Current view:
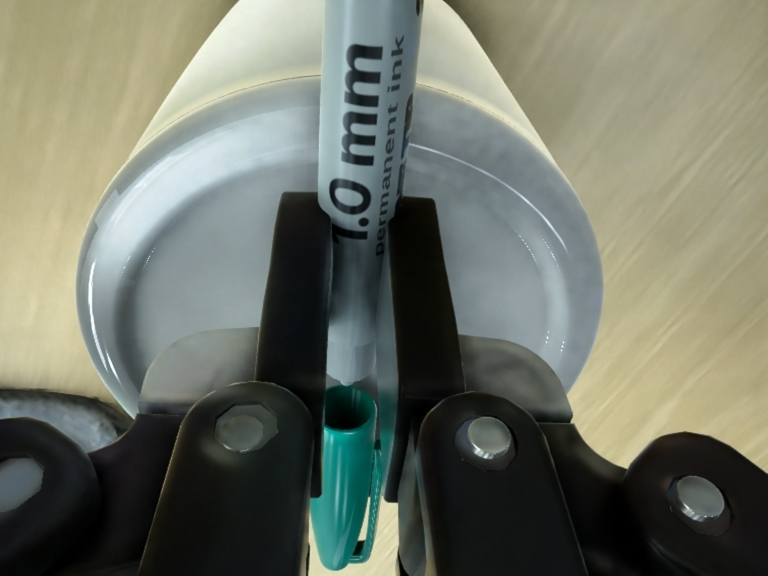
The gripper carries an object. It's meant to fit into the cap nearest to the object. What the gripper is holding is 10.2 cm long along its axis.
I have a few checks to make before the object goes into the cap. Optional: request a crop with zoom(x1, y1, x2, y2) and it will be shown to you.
zoom(170, 210, 440, 480)
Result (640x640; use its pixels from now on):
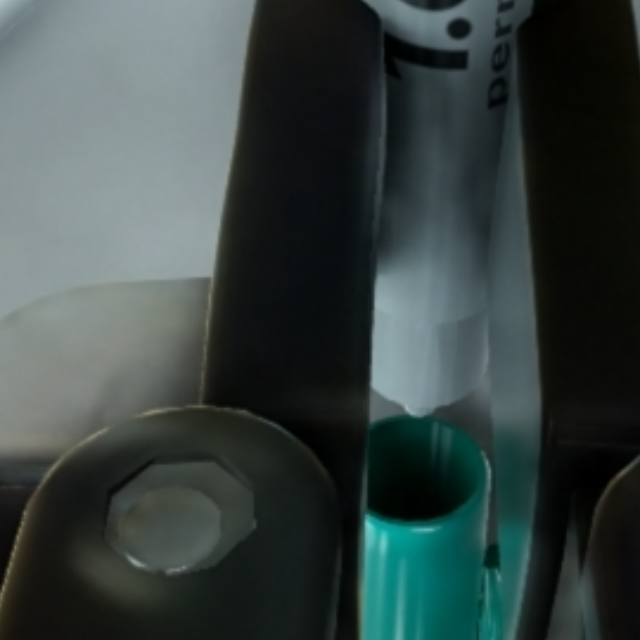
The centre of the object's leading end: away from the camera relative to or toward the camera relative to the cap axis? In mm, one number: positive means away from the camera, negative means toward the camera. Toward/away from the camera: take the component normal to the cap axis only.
0
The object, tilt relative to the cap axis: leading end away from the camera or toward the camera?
Away
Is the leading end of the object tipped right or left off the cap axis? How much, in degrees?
0°
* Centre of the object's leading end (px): (419, 408)
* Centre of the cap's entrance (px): (412, 468)
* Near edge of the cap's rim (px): (409, 521)
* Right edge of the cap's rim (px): (481, 472)
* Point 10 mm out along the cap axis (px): (417, 376)
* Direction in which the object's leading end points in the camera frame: [-0.08, 0.69, 0.72]
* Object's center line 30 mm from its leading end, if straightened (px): (438, 80)
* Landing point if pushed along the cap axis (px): (416, 471)
